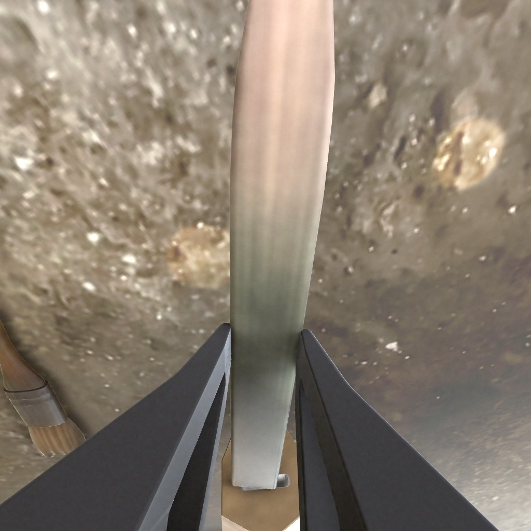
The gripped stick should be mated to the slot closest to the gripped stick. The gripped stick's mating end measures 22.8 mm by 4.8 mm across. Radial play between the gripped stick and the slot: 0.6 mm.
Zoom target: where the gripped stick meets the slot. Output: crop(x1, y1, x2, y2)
crop(160, 370, 320, 530)
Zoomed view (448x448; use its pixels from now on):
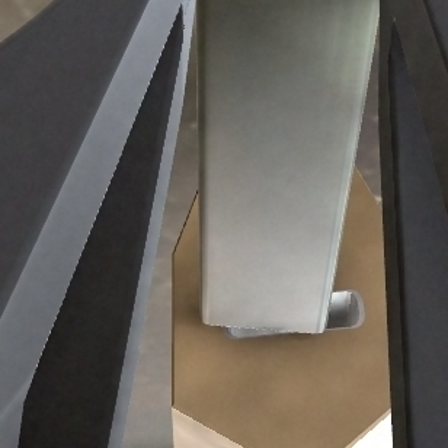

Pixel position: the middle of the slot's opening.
(293, 313)

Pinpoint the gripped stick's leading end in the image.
(263, 319)

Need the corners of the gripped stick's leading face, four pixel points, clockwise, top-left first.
(203, 300), (326, 310), (325, 337), (199, 327)

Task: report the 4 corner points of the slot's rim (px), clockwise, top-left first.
(226, 301), (355, 290), (361, 325), (228, 337)

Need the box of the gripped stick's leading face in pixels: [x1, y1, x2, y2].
[199, 300, 326, 337]

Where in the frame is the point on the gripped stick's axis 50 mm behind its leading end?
(274, 177)

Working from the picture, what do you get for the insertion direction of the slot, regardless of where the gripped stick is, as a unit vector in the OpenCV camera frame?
[-0.04, 0.84, 0.54]

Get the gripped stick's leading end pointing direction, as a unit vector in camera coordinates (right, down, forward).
[-0.05, 0.80, 0.60]

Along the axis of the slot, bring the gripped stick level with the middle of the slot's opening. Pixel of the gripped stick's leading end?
(263, 322)

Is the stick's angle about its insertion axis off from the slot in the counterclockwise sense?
No.

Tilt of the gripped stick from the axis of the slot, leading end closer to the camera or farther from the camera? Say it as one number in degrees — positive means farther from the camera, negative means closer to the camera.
+4

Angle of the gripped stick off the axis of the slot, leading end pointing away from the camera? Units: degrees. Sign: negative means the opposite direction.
+4

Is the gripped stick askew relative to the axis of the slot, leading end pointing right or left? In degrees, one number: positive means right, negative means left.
-1

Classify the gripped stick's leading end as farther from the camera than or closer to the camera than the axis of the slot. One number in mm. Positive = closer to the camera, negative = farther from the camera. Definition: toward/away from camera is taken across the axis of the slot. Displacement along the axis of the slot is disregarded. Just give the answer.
+2

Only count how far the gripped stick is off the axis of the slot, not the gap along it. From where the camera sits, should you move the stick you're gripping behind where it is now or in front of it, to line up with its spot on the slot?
Behind

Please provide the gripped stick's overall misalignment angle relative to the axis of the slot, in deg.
4°
